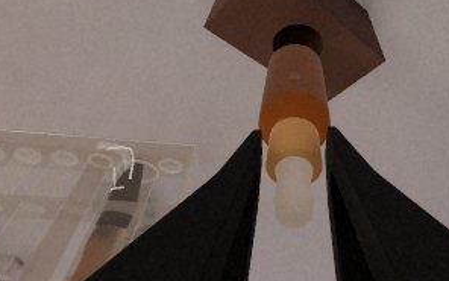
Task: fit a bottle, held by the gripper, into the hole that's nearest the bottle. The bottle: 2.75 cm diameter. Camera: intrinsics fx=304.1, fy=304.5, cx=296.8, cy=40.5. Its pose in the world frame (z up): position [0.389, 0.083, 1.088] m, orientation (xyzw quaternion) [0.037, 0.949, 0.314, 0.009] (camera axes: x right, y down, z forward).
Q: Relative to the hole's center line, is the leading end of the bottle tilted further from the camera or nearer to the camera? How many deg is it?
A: 13 degrees further
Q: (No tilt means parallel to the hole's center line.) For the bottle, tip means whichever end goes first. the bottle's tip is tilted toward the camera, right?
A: no
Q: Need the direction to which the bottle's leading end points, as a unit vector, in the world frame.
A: [0.01, 0.23, -0.97]
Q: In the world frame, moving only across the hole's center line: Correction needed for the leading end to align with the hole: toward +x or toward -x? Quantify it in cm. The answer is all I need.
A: 0.2 cm -x
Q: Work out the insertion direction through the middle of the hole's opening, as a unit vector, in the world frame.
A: [0.00, 0.00, -1.00]
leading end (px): [294, 67]
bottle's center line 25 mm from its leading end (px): [294, 94]
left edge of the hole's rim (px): [272, 45]
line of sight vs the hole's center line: 37 degrees
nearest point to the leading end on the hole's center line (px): [298, 67]
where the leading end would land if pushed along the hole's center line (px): [294, 45]
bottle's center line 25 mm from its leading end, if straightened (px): [294, 104]
